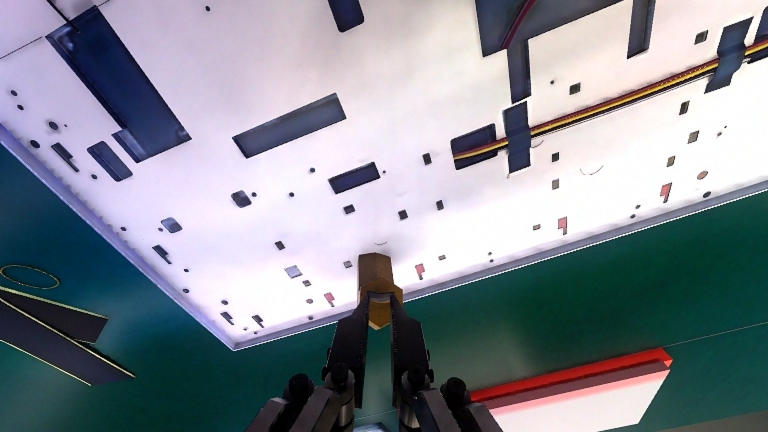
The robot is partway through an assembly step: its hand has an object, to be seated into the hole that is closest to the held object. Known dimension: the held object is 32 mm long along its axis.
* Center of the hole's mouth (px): (381, 301)
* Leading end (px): (379, 300)
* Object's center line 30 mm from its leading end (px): (380, 293)
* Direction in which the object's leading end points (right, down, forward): [-0.03, 0.43, 0.90]
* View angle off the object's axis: 8°

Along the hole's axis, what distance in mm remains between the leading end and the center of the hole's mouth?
Unclear from nearly end-on: probably 0 to 14 mm. A look from the side would settle it.
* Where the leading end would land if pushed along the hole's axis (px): (379, 301)

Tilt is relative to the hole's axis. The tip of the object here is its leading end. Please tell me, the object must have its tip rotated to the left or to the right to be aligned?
To the left.

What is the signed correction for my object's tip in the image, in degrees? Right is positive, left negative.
-6°

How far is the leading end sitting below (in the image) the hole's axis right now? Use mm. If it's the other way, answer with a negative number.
0.2

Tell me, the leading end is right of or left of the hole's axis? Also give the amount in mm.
Left, 1.5 mm
